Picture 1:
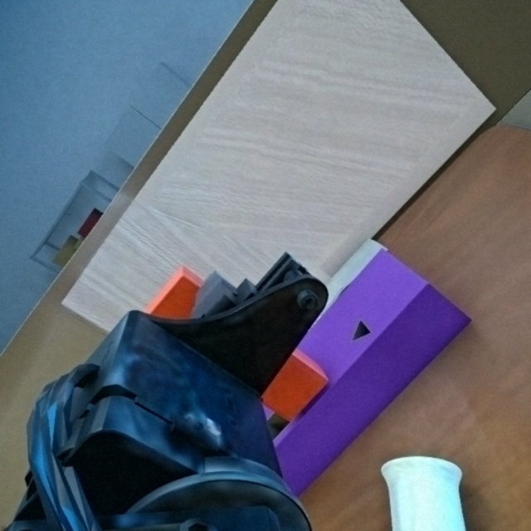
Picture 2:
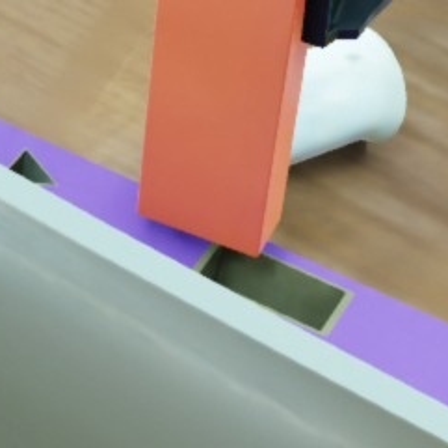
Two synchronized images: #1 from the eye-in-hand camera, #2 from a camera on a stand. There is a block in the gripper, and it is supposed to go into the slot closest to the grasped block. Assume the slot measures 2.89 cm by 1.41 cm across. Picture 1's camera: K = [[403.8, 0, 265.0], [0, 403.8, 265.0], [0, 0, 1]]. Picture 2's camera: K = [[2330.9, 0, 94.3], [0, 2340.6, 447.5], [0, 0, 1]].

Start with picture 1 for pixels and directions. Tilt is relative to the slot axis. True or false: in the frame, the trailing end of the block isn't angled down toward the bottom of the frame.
True

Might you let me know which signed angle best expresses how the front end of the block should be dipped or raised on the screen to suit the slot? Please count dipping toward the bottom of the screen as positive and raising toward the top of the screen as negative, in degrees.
-5°

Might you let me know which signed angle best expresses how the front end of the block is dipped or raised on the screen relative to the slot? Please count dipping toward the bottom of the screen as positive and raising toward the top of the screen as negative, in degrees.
+5°

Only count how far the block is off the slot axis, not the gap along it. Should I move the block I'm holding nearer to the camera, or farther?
I should move it farther.

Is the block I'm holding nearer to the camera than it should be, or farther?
It's nearer than it should be.

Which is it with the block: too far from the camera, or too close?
Too close to the camera, 14 mm.

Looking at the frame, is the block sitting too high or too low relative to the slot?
Too high

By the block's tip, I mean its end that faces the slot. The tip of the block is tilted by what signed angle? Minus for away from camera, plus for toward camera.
+2°

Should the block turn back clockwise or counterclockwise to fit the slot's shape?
clockwise

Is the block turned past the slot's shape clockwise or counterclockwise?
counterclockwise
